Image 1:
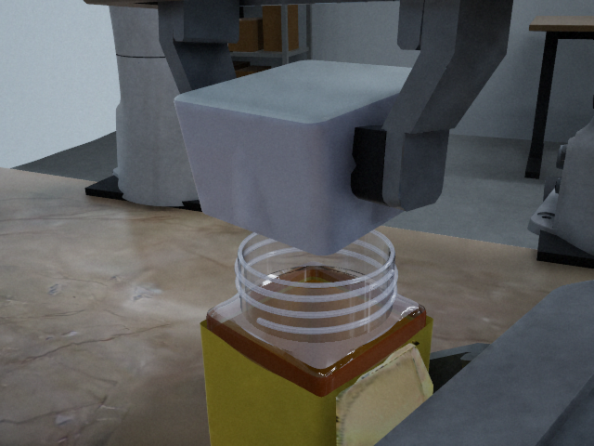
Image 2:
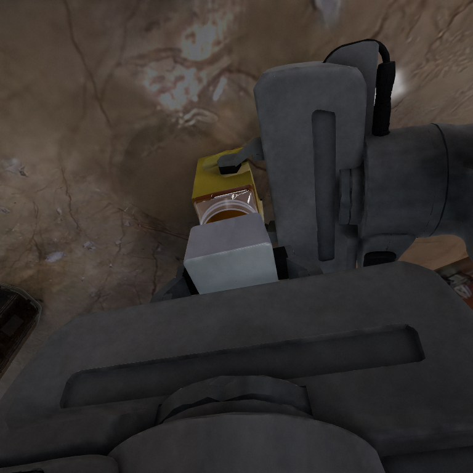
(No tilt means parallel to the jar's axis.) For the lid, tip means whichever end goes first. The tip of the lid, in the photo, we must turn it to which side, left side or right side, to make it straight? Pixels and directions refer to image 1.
left
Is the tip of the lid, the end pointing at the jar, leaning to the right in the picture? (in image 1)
Yes
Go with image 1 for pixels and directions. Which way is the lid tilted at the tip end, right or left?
Right
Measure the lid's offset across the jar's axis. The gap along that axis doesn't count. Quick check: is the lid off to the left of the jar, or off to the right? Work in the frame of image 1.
It's off to the right.
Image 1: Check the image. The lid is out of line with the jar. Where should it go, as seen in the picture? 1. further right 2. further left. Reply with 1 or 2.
2
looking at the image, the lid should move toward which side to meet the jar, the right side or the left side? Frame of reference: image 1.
the left side
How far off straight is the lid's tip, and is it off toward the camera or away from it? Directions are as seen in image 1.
3°, away from the camera
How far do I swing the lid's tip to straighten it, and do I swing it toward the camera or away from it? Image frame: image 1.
3°, toward the camera
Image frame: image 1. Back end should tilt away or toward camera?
away
